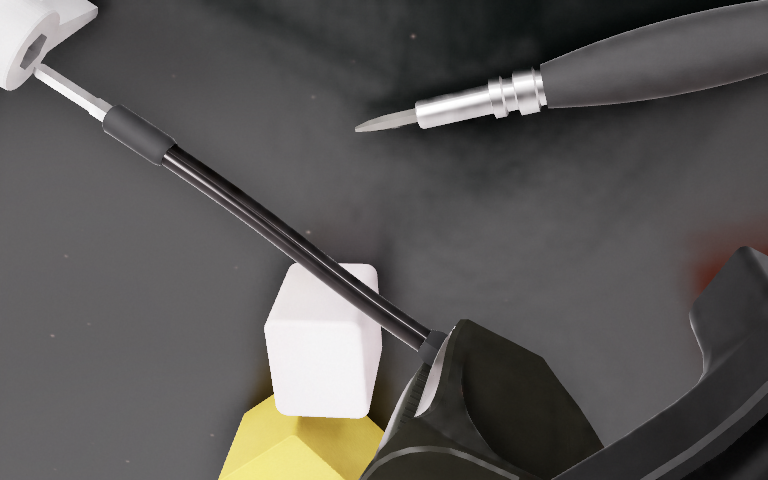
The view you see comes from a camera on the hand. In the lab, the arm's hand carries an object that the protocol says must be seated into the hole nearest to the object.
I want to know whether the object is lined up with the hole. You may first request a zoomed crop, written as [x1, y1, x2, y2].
[0, 10, 180, 190]
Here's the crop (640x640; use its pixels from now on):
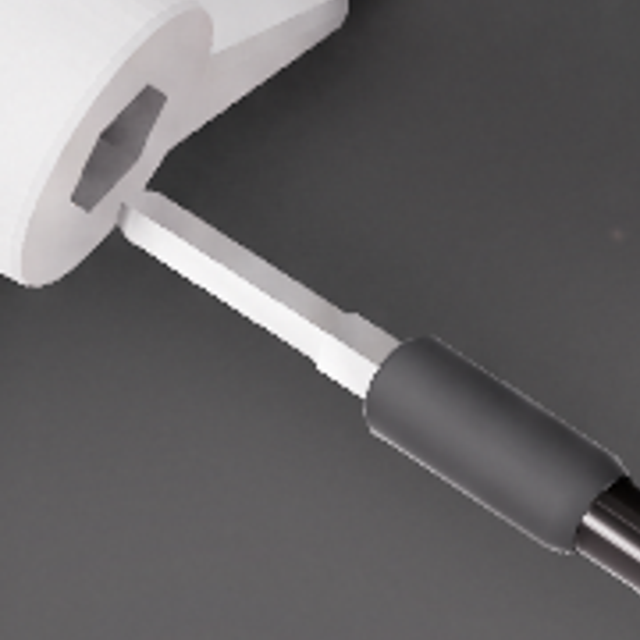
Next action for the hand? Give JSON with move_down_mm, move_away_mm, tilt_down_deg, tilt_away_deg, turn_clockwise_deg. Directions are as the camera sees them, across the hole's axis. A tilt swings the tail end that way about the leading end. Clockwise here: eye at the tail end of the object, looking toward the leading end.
{"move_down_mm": -2.7, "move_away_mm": -0.6, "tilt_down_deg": -2, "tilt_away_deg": 14, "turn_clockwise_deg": 0}
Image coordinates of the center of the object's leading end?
[130, 206]
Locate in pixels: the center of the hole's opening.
[118, 148]
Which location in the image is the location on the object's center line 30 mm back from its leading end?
[521, 469]
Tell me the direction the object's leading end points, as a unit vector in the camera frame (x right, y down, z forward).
[-0.83, -0.55, 0.06]
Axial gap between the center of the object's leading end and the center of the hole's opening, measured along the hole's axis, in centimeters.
0.23 cm
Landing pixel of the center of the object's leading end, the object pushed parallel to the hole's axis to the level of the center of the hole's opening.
[97, 186]
